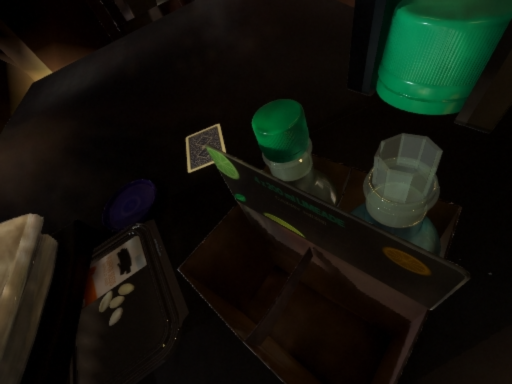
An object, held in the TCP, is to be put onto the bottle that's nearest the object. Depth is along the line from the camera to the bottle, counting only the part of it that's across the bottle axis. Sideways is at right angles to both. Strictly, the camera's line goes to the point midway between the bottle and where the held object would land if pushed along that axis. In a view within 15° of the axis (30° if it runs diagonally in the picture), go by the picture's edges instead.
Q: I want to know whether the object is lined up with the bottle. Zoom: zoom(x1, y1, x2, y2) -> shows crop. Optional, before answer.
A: zoom(262, 0, 512, 250)
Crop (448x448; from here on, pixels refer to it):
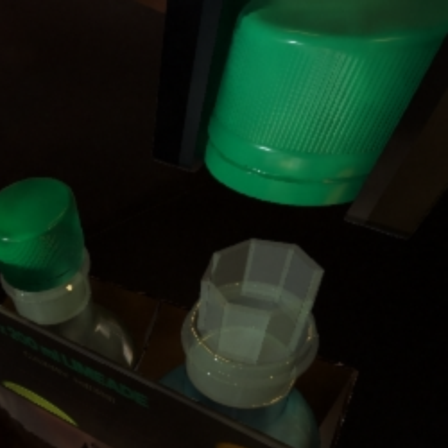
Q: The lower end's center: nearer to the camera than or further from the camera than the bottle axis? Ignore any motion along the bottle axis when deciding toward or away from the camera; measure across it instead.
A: further
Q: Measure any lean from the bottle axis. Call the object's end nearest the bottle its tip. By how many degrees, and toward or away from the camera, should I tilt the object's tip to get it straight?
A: 8 degrees, away from the camera.
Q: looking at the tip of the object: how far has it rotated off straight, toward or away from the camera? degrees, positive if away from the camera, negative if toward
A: -8°
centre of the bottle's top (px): (260, 275)
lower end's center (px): (292, 159)
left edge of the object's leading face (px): (205, 150)
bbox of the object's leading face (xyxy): [204, 122, 390, 206]
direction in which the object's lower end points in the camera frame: [0.14, 0.64, 0.76]
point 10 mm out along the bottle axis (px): (269, 236)
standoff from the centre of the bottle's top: 23.7 mm
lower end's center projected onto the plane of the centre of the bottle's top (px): (265, 268)
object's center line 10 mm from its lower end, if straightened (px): (308, 94)
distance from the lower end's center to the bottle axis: 2.0 mm
